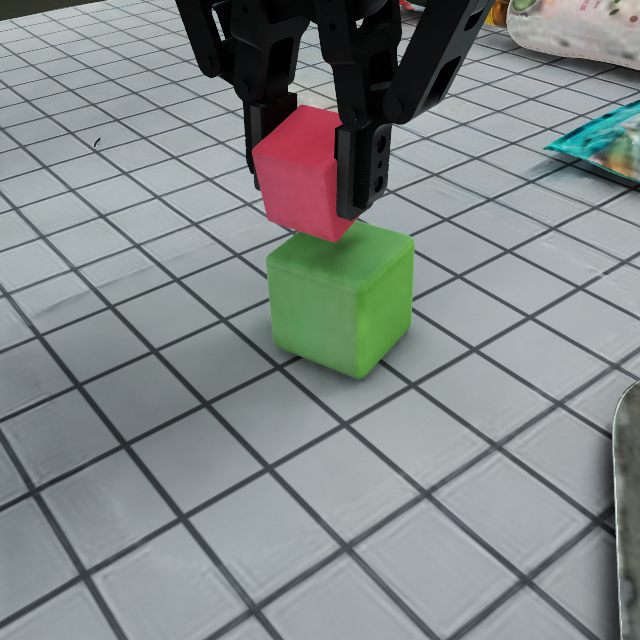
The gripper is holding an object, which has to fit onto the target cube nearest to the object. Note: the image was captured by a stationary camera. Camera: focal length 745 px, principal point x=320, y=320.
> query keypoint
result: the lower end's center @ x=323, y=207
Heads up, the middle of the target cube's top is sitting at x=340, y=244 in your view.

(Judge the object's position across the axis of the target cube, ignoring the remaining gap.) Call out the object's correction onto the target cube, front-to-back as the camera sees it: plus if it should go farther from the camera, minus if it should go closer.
-2.8 mm
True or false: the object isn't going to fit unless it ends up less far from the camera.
True
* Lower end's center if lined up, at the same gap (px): x=339, y=210
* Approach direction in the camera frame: [0.04, 0.80, 0.60]
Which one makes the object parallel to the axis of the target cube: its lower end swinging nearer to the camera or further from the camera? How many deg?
Nearer, 11°
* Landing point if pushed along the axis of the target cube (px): x=325, y=241
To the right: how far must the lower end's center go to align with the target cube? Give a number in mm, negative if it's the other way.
+6.8
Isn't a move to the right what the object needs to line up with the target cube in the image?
Yes
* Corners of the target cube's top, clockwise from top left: x=264, y=254, x=324, y=209, x=414, y=235, x=359, y=286
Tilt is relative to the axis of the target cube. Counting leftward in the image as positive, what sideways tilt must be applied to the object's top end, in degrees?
-5°
